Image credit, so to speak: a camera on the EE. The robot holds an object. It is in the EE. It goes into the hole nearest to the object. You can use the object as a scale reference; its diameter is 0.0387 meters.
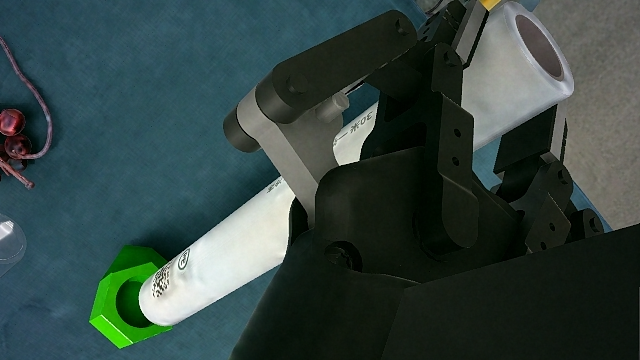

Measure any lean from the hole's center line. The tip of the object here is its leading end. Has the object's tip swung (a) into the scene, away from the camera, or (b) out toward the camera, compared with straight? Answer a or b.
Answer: b
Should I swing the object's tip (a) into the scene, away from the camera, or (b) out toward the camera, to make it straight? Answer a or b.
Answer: a
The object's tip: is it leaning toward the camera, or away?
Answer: toward
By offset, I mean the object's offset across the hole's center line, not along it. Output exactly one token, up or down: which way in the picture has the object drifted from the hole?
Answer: down
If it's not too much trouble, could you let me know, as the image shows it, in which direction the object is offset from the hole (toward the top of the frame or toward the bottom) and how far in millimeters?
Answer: Toward the bottom of the frame, 7 mm
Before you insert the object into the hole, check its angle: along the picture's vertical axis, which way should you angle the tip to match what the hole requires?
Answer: Up
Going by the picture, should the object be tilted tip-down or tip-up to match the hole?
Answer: tip-up
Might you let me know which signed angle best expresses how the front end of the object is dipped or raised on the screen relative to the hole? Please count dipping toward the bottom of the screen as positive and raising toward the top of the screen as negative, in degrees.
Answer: +4°
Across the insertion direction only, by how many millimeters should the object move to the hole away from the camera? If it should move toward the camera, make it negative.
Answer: -2 mm
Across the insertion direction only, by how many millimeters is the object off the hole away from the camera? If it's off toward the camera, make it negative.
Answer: +2 mm
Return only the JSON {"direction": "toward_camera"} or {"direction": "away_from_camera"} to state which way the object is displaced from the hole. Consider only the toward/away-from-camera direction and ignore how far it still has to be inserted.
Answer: {"direction": "away_from_camera"}
